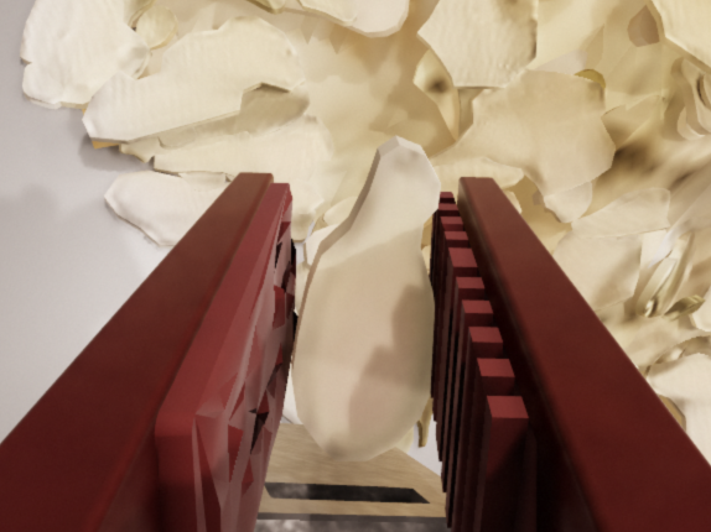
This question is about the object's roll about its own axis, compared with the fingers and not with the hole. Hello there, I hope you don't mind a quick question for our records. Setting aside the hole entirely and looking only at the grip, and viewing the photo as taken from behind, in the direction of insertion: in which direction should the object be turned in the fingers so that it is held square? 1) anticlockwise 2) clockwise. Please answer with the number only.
2

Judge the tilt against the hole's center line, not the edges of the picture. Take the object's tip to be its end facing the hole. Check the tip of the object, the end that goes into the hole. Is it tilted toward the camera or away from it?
Away from it

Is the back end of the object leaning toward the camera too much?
Yes

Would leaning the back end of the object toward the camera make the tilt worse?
Yes

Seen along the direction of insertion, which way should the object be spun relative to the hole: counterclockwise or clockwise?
It should be spun counterclockwise.

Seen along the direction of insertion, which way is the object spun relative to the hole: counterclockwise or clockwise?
It's spun clockwise.
